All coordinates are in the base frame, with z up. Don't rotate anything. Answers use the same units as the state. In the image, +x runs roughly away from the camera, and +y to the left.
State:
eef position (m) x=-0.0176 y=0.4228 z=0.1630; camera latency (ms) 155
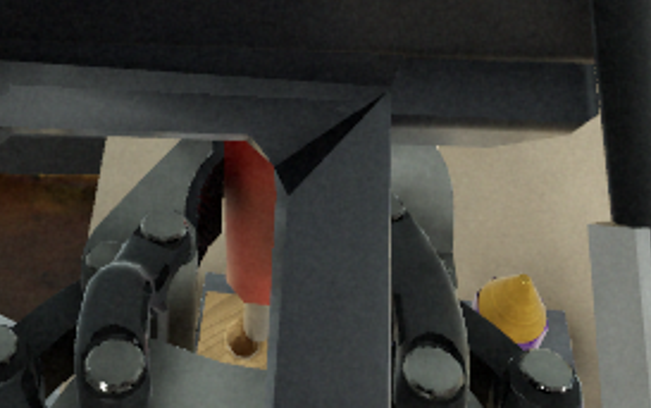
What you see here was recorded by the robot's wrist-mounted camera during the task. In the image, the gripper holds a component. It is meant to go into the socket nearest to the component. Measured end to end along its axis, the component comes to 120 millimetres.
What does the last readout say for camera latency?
155 ms
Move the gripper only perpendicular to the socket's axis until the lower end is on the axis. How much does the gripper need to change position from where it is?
x=0.0078 y=0.0052 z=0.0000
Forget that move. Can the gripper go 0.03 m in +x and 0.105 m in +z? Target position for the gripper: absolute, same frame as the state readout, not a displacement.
x=0.0124 y=0.4228 z=0.2680
